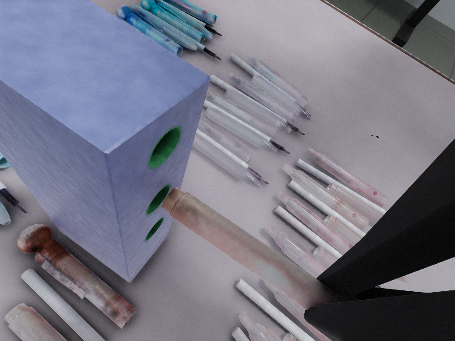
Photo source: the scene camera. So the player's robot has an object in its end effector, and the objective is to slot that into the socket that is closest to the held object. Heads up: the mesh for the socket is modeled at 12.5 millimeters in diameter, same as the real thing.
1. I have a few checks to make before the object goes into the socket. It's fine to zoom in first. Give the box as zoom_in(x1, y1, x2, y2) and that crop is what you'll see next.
zoom_in(120, 150, 260, 290)
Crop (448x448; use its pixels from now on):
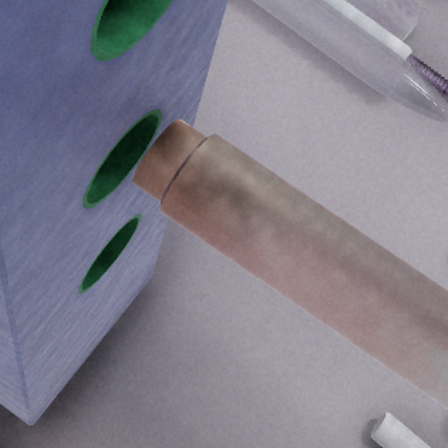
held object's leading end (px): [157, 151]
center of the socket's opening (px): [124, 158]
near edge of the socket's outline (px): [111, 151]
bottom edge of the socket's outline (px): [89, 203]
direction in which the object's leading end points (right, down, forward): [-0.83, -0.55, 0.06]
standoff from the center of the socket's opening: 2.7 mm
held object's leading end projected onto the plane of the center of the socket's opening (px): [138, 138]
